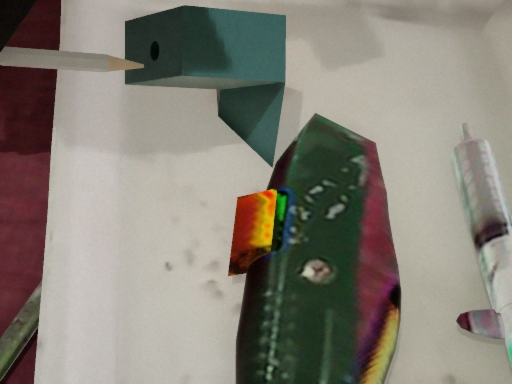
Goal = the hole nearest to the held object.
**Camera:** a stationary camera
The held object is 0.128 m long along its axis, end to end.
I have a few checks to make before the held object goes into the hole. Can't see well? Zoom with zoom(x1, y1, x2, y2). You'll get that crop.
zoom(60, 0, 190, 130)
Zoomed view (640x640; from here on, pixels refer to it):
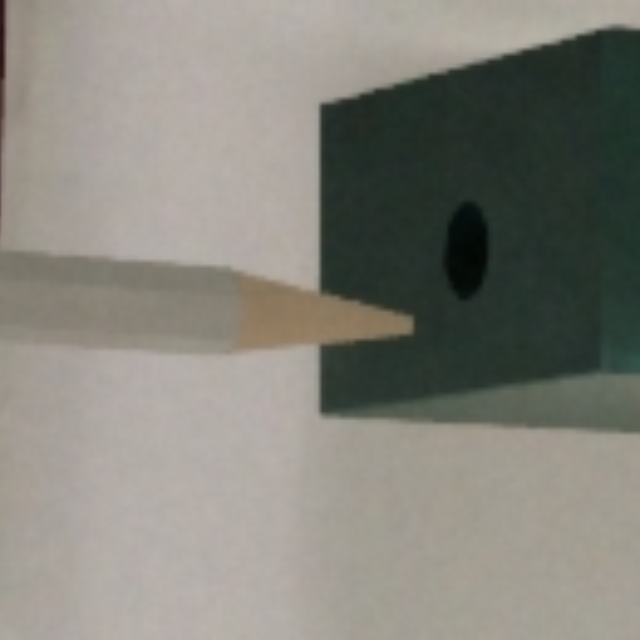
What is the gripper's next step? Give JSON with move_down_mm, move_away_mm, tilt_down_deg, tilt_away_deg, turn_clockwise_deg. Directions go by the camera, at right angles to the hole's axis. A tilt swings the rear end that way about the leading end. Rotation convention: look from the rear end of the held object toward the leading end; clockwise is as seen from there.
{"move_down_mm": -5.5, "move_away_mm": -3.0, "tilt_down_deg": 0, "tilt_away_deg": -1, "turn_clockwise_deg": 0}
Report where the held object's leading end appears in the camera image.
[410, 325]
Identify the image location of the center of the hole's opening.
[466, 250]
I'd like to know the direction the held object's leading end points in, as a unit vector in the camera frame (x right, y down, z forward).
[0.85, 0.00, 0.52]
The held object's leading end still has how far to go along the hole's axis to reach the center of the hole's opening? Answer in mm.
2.5 mm
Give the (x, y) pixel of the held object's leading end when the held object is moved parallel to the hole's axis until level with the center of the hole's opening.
[443, 327]
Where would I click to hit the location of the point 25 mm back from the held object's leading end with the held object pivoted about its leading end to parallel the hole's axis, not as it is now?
[76, 304]
